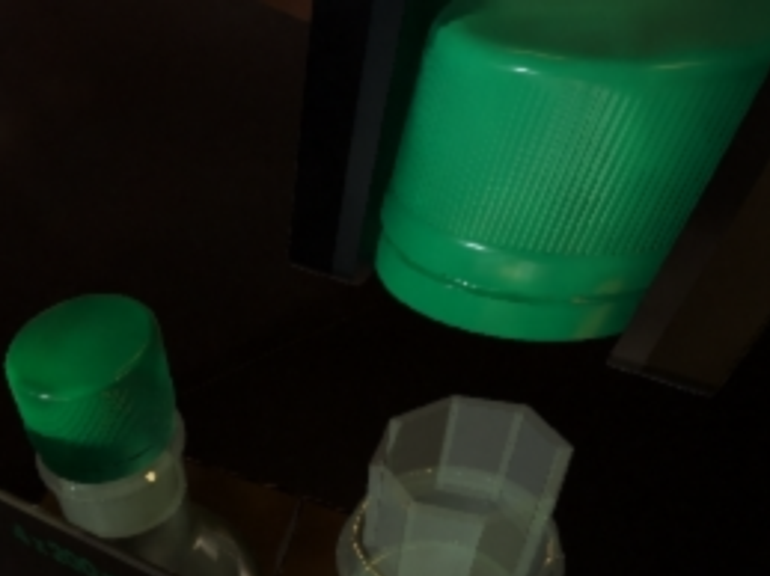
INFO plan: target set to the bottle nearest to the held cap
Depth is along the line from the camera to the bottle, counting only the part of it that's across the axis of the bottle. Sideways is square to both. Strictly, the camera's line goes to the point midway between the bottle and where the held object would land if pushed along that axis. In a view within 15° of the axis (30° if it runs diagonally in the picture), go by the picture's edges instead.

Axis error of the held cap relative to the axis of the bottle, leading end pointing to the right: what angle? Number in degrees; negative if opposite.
-6.9
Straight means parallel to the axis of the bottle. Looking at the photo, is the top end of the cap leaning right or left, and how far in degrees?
Right, 6.9°
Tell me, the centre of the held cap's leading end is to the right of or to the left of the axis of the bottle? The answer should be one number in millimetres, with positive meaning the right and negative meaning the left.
0.5
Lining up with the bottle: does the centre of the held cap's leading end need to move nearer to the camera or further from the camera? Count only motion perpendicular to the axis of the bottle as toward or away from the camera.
nearer
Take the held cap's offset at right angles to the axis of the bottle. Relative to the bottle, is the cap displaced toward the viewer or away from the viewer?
Away from the viewer
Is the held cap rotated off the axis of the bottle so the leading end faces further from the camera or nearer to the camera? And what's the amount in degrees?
nearer, 7.7 degrees
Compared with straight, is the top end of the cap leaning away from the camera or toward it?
Away
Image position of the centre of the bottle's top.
(467, 456)
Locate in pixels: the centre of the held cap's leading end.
(520, 265)
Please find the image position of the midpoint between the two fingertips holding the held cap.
(526, 265)
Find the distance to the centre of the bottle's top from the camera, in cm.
10.1 cm
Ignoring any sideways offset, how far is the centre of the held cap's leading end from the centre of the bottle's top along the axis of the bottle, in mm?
23.7 mm
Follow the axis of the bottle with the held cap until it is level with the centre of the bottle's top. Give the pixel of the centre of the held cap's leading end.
(475, 445)
